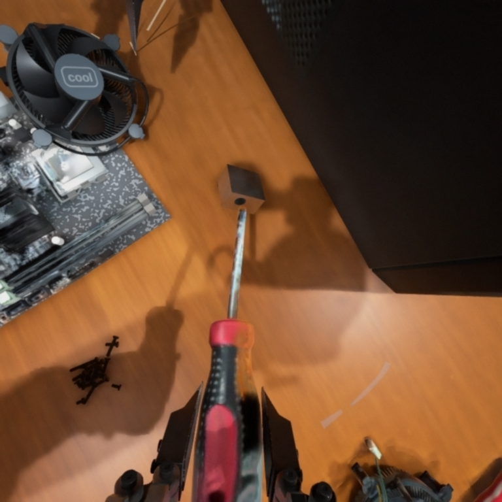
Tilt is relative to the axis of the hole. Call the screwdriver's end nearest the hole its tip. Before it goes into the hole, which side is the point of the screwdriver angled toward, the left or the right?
It's angled toward the right.
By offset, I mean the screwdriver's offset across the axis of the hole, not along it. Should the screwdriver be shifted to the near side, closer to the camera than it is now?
No
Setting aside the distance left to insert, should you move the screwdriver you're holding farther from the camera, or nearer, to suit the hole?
Farther
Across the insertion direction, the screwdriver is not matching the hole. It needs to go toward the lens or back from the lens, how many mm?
Back from the lens, 13.6 mm.
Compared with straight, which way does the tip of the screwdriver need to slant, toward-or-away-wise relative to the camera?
Away from the camera
